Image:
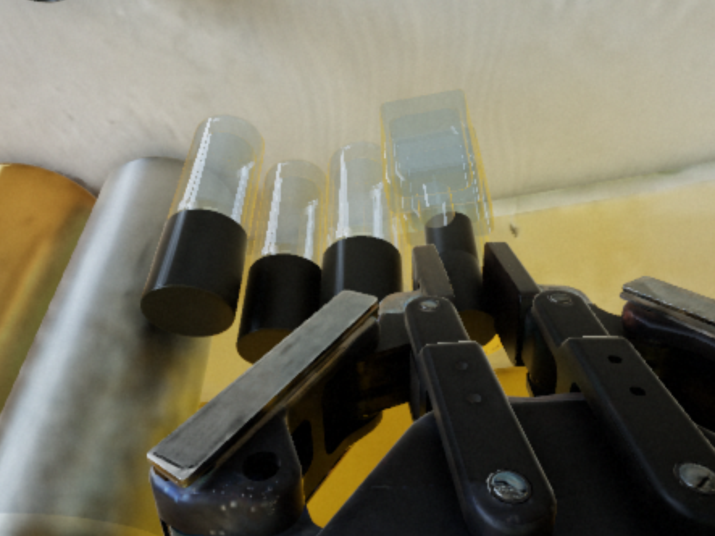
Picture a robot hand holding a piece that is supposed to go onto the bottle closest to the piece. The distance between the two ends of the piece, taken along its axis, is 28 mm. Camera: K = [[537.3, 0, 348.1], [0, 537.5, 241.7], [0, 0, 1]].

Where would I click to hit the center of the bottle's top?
[436, 216]
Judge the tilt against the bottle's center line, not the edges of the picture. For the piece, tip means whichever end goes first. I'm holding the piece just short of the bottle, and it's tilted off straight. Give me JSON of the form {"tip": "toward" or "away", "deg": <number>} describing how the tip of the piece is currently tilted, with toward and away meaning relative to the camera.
{"tip": "away", "deg": 10}
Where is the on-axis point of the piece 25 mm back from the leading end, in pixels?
[464, 326]
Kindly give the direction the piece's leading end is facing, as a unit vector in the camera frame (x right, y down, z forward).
[-0.02, -0.62, 0.78]
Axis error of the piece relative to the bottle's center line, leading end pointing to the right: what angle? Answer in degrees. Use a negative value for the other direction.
-4
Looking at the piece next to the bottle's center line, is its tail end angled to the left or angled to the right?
right
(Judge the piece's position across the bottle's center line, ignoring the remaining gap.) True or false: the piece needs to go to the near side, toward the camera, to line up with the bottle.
True
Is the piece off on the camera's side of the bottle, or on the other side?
the other side
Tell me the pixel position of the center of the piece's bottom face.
[450, 271]
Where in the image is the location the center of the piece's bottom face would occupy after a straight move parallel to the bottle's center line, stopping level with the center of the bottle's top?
[444, 227]
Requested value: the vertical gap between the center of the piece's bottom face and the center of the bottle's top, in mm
20.1 mm
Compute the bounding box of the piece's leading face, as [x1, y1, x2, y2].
[422, 249, 479, 291]
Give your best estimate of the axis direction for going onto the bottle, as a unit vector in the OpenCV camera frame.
[0.01, -0.76, 0.65]
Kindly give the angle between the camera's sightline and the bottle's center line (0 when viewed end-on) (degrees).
47°
